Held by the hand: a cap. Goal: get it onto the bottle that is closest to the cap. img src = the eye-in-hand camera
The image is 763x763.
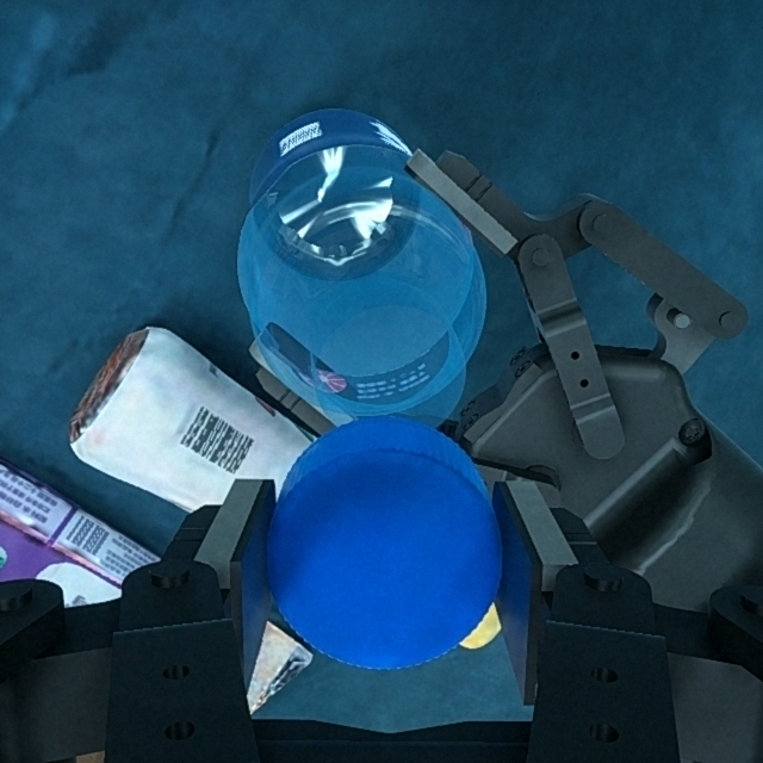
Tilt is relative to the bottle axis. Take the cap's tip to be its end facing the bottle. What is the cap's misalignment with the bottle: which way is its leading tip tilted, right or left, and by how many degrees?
Right, 4 degrees

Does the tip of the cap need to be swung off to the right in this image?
No.

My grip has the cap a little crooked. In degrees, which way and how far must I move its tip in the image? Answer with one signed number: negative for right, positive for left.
4°

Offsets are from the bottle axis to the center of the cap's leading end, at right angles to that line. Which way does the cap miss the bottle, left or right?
left

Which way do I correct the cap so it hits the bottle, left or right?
right

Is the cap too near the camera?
No

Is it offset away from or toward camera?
Away

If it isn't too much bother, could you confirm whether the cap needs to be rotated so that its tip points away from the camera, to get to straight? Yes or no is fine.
No

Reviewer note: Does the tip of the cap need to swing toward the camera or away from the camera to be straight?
The tip needs to swing 14° toward the camera.
